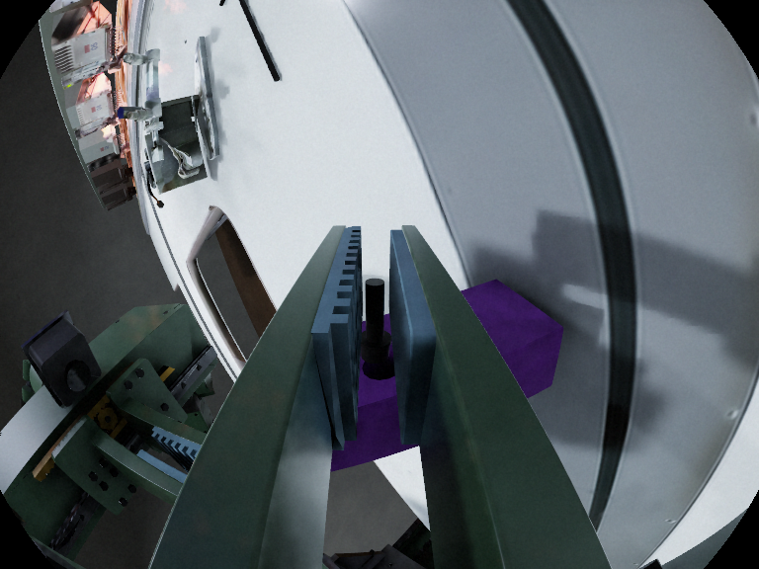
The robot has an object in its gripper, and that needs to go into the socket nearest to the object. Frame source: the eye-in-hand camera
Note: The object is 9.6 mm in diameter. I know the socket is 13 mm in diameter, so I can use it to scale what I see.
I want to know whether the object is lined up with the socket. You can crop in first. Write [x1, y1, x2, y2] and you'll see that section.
[300, 240, 470, 410]
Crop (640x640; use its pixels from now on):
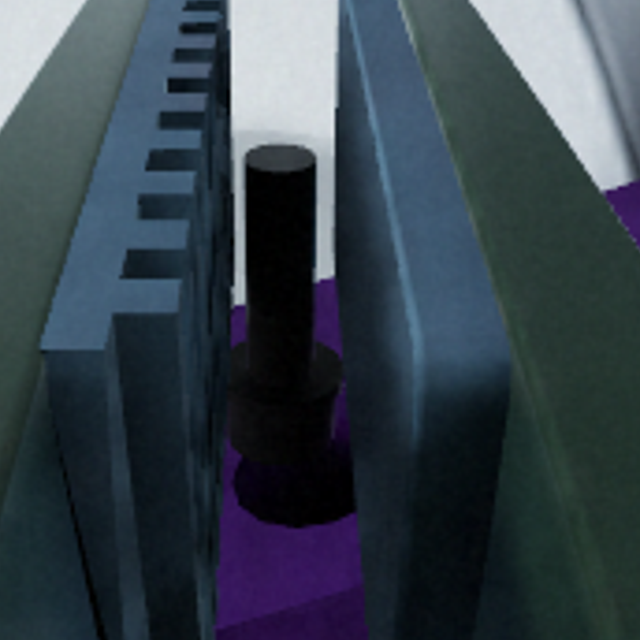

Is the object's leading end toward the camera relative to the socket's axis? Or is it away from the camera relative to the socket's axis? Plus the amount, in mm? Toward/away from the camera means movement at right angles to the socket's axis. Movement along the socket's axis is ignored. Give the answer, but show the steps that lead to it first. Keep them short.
Leading end at (280, 432), socket at (312, 469)
Gap along the axis ≈ 4.3 mm
Pushed straight in, it lands at (291, 472)
Its miss has a component of 2.8 px away from the camera
Scale that way ≈ 8.22 px/mm
Offset = 2.8 / 8.22 = 0.3 mm
Final answer: Away, 0.3 mm

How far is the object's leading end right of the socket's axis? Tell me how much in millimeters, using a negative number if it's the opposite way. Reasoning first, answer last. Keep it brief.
Leading end at (280, 432), socket at (312, 469)
Gap along the axis ≈ 4.3 mm
Pushed straight in, it lands at (291, 472)
Its miss has a component of 21.1 px left
Scale that way ≈ 12.64 px/mm
Offset = 21.1 / 12.64 = 1.7 mm
Final answer: -1.7

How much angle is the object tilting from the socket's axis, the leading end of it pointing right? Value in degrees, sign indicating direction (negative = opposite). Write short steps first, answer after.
Leading end at (280, 432)
20 mm back along its center line: (280, 197)
If it were straight, that would be at (221, 209)
The difference has a component of 60.3 px right
At about 14.66 px/mm, that's 60.3 / 14.66 = 4.1 mm
Its tail end leans asin(4.1 / 20) = 12° that way, so its leading end points left
Final answer: -12

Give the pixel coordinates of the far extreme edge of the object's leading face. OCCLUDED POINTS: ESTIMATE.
(272, 401)

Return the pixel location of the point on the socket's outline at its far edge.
(299, 420)

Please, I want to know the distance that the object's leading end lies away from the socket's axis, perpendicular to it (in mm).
1.7 mm
